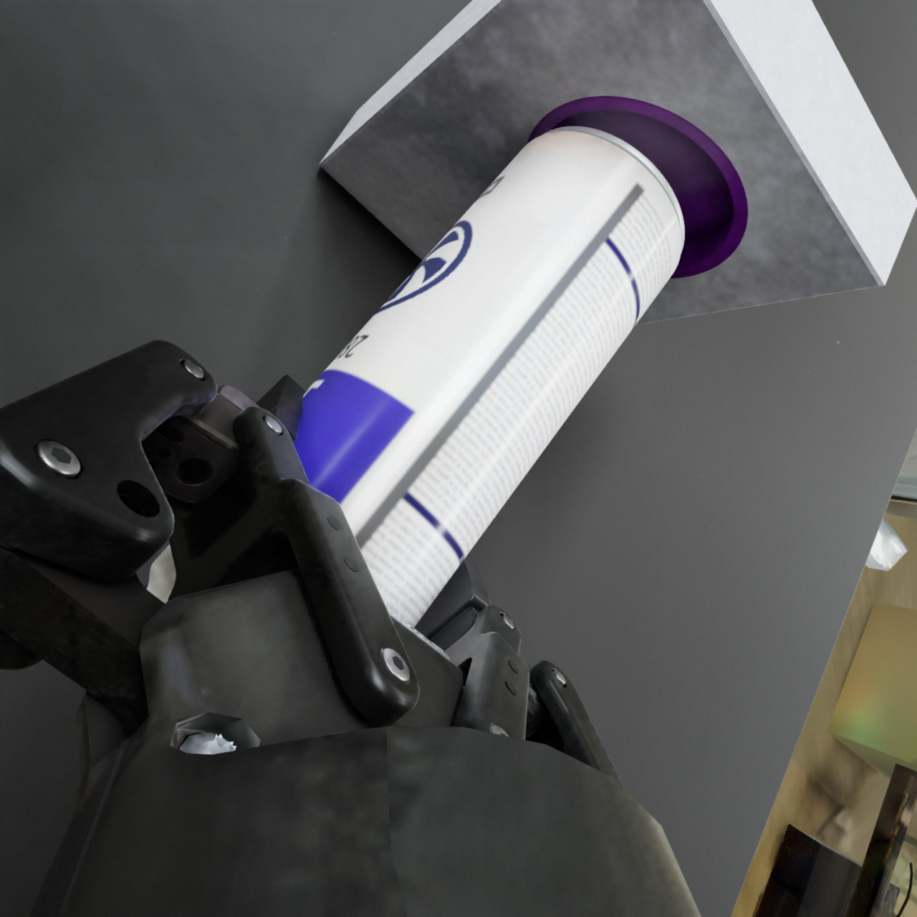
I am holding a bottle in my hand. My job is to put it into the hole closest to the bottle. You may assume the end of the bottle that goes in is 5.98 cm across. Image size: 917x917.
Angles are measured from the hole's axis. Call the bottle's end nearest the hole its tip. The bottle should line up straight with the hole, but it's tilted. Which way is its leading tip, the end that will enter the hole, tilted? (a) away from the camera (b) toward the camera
a

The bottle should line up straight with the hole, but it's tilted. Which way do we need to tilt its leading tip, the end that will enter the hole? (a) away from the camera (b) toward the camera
b

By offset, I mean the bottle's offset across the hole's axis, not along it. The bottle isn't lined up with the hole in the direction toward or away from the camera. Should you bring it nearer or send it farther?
Nearer

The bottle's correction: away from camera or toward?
Toward the camera.

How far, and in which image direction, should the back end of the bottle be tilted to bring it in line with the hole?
8° to the right

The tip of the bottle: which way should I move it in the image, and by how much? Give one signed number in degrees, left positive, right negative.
8°

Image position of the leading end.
[599, 210]

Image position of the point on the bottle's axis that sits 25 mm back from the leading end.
[555, 265]

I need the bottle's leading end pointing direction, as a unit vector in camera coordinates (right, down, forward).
[0.59, -0.76, 0.28]

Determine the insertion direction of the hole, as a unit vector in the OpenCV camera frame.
[0.47, -0.84, 0.25]

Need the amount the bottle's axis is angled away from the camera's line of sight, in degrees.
51

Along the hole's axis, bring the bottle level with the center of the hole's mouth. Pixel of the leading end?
[606, 198]

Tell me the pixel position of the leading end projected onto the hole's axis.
[621, 211]

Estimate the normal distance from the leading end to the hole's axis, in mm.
8
